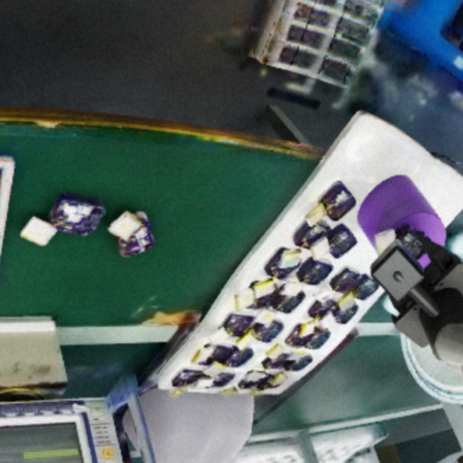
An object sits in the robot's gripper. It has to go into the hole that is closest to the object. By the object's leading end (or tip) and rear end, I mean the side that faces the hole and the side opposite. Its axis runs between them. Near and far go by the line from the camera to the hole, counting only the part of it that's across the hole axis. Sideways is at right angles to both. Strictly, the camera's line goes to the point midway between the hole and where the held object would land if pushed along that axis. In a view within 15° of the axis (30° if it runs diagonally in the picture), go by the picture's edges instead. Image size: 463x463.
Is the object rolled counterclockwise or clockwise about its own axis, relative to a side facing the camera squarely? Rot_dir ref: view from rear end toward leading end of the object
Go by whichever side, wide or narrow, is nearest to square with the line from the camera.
Counterclockwise
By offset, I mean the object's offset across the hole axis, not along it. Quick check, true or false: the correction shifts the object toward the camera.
False
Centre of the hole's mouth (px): (413, 245)
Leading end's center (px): (405, 241)
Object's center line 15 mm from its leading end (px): (410, 249)
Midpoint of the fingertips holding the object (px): (408, 245)
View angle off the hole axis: 49°
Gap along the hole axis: 0.21 cm
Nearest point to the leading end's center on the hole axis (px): (414, 246)
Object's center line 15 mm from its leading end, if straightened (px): (410, 250)
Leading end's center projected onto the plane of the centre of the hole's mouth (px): (405, 240)
